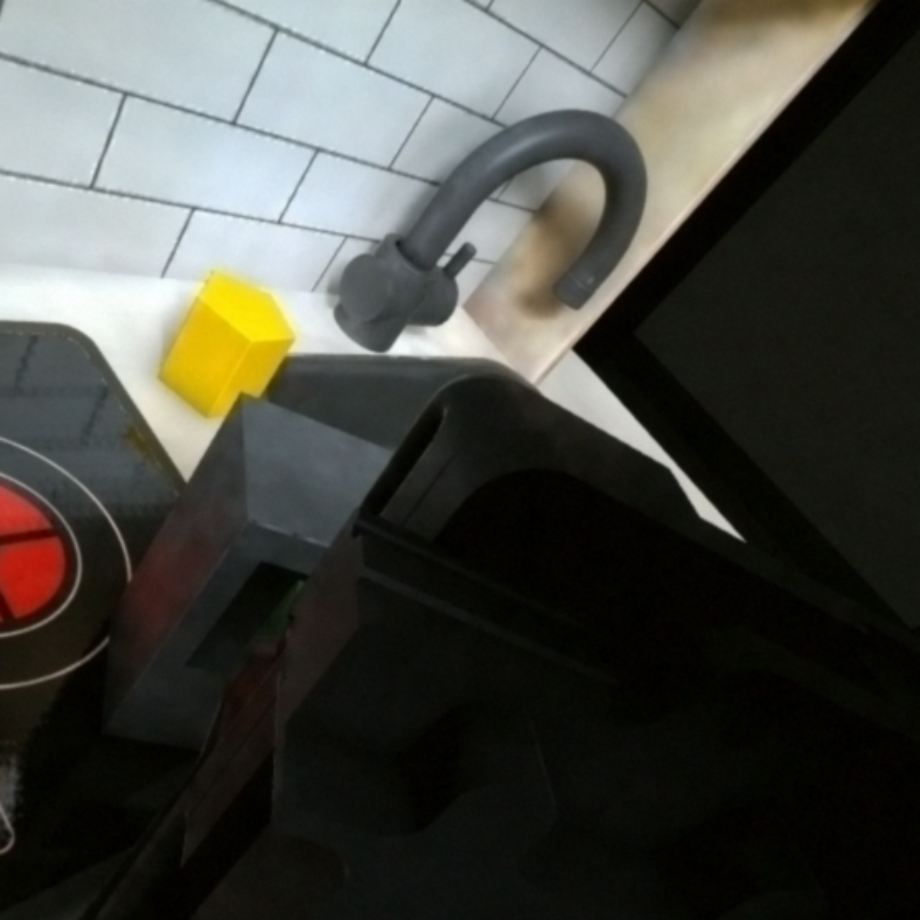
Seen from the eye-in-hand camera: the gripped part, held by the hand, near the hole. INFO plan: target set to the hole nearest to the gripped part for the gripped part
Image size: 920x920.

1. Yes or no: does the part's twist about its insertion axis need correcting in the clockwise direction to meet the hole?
Yes
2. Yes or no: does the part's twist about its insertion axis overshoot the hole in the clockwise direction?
No
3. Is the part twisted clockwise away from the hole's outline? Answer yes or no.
No
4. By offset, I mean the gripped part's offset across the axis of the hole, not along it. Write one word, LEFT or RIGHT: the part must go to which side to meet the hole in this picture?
LEFT
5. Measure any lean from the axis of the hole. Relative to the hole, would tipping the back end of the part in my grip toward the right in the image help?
Yes
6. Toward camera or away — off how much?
0.9 mm toward the camera.
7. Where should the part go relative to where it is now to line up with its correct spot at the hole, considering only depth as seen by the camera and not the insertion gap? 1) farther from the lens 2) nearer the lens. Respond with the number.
1
